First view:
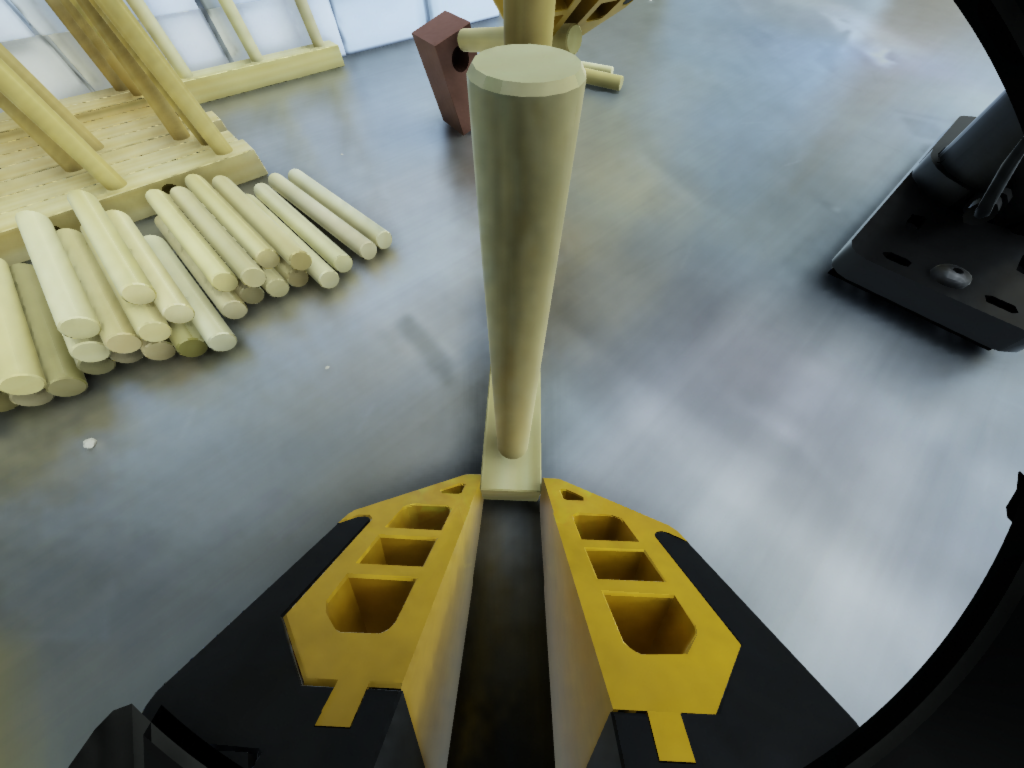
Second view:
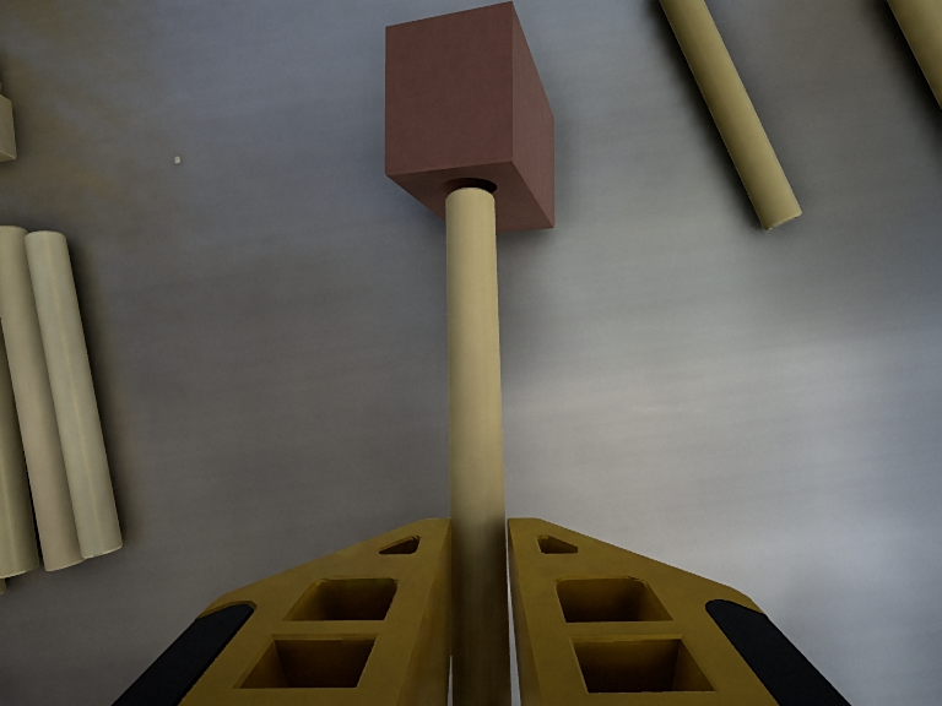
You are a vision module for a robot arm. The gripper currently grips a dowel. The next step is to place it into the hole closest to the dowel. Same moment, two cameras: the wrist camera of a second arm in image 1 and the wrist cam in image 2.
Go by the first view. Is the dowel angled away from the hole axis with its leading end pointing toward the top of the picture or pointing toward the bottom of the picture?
down
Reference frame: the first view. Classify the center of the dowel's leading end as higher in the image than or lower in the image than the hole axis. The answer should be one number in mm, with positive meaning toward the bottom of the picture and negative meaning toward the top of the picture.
-8
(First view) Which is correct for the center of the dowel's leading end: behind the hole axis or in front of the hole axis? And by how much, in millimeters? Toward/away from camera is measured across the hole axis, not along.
3 mm in front
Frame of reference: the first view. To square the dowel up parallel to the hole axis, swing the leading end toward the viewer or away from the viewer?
toward
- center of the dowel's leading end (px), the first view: [463, 40]
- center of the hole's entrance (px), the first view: [460, 59]
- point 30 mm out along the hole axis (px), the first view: [487, 74]
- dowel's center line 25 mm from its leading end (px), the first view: [487, 40]
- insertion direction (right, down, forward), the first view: [-0.57, -0.71, 0.42]
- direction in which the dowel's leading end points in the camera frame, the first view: [-0.59, -0.59, 0.56]
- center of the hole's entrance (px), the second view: [468, 187]
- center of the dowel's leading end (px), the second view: [469, 198]
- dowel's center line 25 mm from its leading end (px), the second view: [472, 326]
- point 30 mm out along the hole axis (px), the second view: [468, 334]
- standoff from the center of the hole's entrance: 5 mm
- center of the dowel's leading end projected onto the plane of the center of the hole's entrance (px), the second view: [469, 172]
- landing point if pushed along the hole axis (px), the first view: [459, 38]
